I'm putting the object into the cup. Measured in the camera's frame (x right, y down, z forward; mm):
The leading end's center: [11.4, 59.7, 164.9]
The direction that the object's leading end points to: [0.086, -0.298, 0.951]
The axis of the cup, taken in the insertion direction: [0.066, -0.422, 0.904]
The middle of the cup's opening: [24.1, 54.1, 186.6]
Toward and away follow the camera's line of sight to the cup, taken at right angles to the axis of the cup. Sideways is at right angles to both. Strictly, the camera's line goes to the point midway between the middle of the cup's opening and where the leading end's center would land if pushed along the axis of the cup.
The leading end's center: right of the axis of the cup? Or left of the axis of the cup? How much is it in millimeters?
left, 10.9 mm
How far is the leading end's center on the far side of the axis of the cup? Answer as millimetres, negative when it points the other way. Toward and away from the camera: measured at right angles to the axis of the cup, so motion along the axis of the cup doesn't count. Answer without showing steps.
-4.9
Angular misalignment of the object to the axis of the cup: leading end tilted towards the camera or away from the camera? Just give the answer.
away
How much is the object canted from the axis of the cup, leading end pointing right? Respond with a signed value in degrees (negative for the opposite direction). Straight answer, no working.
+1
